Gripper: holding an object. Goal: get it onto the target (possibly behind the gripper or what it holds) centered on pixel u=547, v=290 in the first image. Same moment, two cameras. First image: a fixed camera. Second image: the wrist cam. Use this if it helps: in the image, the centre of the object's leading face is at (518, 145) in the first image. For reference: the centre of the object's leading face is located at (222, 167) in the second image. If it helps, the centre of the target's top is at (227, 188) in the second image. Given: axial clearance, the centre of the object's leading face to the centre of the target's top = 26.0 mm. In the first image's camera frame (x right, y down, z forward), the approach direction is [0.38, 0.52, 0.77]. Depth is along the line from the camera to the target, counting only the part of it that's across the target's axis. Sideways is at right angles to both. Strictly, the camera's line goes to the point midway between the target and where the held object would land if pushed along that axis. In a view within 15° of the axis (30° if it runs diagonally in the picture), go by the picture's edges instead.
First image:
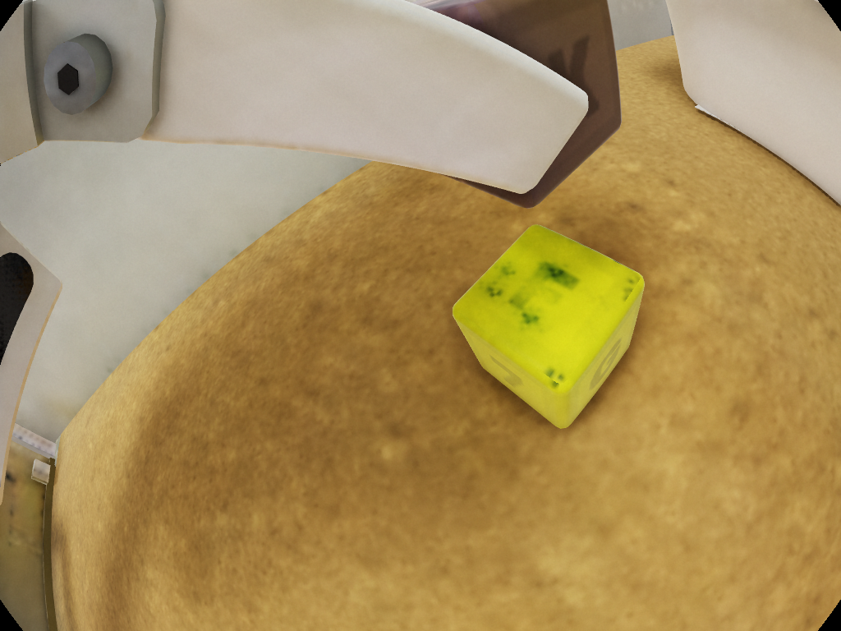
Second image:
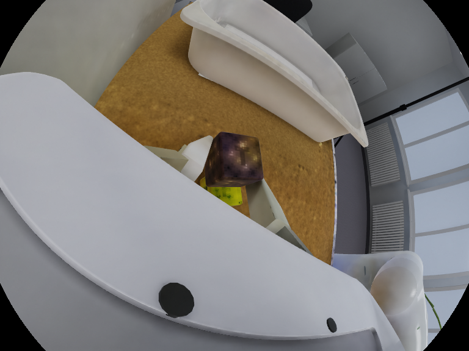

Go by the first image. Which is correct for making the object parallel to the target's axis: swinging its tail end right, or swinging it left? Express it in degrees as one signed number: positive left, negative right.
0.2
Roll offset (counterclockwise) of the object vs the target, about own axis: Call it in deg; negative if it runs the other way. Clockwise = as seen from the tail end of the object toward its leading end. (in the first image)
-2.4
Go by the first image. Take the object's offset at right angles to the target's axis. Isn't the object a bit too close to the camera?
No
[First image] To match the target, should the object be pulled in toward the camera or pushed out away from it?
Pulled in
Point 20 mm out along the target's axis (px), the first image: (537, 230)
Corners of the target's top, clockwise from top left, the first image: (533, 219), (646, 274), (561, 390), (448, 307)
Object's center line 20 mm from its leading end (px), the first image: (495, 64)
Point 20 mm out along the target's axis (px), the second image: (236, 185)
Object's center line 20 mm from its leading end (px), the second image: (232, 161)
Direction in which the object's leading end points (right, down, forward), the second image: [-0.48, 0.22, 0.85]
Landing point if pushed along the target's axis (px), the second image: (212, 174)
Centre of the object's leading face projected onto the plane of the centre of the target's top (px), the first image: (536, 224)
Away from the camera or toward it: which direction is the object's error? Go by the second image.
Toward the camera.
